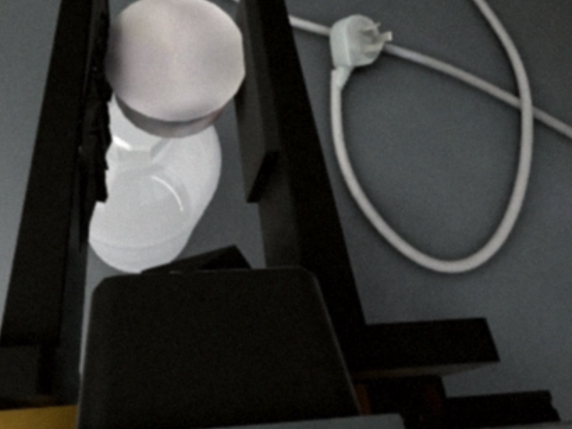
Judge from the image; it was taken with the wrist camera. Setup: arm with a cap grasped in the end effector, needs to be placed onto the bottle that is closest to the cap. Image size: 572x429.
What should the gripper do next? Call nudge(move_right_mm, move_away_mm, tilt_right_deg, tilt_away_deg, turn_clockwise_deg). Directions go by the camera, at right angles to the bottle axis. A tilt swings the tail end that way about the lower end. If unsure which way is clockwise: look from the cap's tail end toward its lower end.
nudge(-11.0, 3.2, 0, -1, 0)
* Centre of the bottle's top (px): [134, 113]
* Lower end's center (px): [172, 82]
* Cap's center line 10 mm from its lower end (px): [174, 65]
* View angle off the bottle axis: 21°
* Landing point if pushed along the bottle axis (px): [168, 123]
